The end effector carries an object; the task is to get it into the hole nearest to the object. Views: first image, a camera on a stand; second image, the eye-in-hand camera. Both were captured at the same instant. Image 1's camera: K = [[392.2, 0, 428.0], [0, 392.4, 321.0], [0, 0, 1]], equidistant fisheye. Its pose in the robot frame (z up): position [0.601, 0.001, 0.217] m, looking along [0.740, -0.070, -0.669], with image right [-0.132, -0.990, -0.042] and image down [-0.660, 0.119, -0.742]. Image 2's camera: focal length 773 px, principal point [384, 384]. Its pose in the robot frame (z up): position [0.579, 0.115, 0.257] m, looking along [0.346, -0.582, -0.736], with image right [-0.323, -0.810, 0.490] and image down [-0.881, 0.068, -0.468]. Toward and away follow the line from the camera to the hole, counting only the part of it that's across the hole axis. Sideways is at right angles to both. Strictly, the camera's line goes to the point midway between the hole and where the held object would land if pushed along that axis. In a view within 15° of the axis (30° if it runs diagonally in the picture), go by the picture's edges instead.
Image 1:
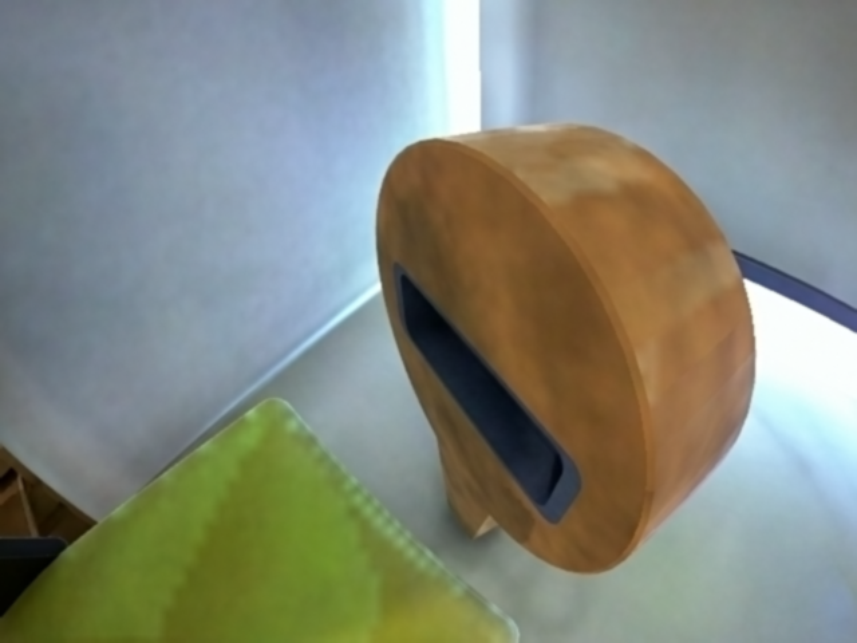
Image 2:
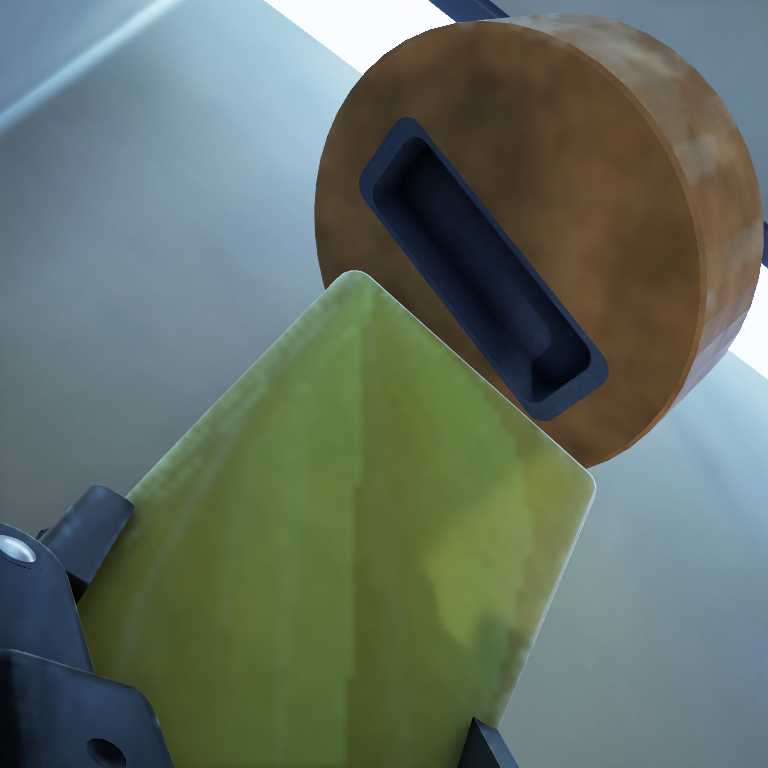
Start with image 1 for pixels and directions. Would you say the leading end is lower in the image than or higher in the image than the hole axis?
lower

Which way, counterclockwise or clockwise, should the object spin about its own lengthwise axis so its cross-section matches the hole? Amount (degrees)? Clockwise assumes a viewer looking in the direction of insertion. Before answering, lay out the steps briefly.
Across its leading end, its midline runs from [294, 415] to [518, 629]
Matched to the hole, that would run from [295, 417] to [519, 629]
So it's rolled about 1° clockwise
Answer: counterclockwise, 1°

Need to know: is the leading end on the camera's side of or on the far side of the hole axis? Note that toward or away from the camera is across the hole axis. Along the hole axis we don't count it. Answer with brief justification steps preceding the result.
Image 1: leading end at [386, 514], hole at [464, 378]
Image 2: leading end at [455, 393], hole at [474, 272]
Let g be the gap along the axis, d the offset away from image 1's camera, and s the offset downward in image 1
s ≈ 19.2 mm
In image 1 it looks 24.1 mm out along the axis: 0.94 g + 0.35 d - 0.04 s = 24.1
In image 2 it looks 14.2 mm out along the axis: 0.62 g + 0.76 d + 0.17 s = 14.2
Solving: g = 30.3 mm, d = -10.3 mm
Answer: camera's side

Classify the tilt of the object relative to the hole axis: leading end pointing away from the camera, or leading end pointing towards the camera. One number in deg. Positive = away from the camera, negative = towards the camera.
6

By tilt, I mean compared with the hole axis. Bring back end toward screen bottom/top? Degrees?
Toward screen top, 16°
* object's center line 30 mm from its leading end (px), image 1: [267, 610]
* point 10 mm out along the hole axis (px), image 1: [427, 395]
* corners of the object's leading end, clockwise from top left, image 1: [278, 388], [528, 627], [511, 631], [307, 438]
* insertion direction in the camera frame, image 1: [0.88, -0.34, 0.32]
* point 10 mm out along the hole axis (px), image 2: [449, 283]
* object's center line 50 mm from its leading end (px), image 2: [333, 577]
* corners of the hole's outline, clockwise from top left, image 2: [414, 128], [598, 360], [531, 409], [367, 195]
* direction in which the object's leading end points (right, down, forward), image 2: [0.47, -0.61, 0.64]
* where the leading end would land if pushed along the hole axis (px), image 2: [531, 344]
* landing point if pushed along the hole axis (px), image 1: [518, 446]
